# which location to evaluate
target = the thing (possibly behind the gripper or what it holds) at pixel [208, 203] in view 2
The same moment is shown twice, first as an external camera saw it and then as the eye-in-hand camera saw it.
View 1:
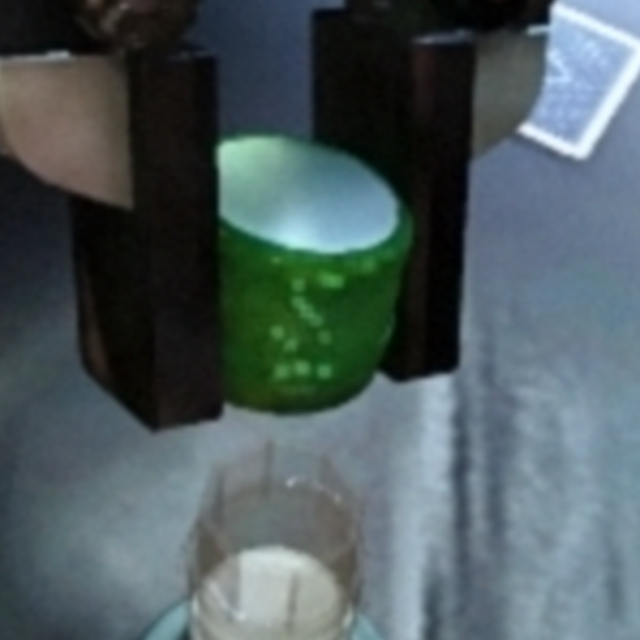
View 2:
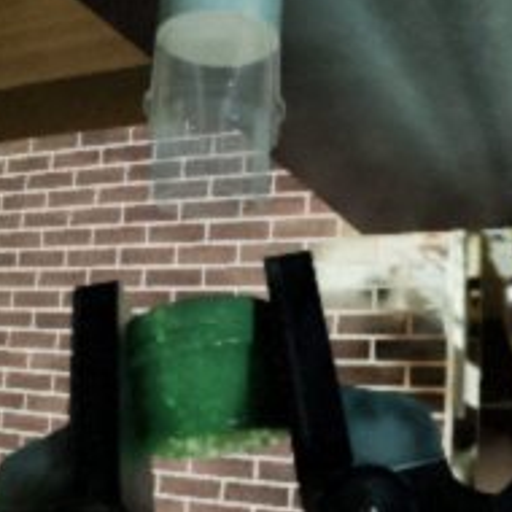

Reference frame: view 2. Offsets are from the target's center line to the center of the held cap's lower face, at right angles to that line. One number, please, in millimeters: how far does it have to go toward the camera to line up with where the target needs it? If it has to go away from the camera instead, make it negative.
-9 mm
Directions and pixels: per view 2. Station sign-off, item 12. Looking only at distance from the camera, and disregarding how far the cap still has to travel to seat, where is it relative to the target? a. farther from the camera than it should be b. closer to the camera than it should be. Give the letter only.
b
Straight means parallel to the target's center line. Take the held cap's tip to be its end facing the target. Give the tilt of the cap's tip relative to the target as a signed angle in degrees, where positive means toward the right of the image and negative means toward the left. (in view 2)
-11°
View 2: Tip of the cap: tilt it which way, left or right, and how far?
11° to the right
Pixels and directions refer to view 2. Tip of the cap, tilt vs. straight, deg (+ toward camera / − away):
-12°
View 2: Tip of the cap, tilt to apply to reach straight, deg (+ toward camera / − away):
12°
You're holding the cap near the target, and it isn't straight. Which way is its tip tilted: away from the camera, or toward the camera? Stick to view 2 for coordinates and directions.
away
